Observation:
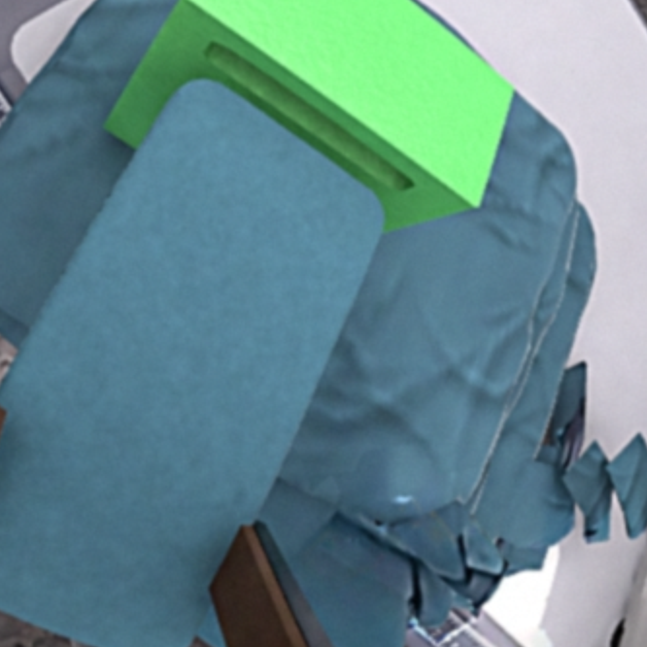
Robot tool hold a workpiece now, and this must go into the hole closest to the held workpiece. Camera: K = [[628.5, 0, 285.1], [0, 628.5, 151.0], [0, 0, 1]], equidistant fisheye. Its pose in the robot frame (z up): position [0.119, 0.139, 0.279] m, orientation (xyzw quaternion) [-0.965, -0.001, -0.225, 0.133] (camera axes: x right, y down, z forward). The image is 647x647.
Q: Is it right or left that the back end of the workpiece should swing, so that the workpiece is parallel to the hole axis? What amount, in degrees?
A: 0.0°

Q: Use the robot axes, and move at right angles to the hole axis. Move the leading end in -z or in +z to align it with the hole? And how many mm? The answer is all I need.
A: 2.6 mm +z

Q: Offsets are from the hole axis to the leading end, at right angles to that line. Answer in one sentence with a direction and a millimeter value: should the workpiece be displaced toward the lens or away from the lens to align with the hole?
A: It should be displaced 2.1 mm toward the lens.

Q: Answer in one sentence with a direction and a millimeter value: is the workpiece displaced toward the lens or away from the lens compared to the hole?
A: It is displaced 2.1 mm away from the lens.

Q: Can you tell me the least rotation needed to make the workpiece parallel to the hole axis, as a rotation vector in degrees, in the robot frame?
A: [0, 0, 0]

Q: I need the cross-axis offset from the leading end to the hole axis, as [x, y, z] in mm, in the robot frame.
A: [1.0, -0.6, 2.6]

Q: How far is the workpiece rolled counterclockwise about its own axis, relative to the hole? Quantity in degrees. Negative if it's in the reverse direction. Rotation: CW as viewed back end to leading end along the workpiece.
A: -0.8
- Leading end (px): [292, 142]
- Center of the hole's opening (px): [313, 120]
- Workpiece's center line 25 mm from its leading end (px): [245, 235]
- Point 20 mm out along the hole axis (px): [277, 191]
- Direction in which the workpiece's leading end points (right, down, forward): [0.41, -0.80, 0.45]
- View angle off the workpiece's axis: 62.5°
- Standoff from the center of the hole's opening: 6.5 mm
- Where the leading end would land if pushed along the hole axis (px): [304, 121]
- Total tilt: 0.2°
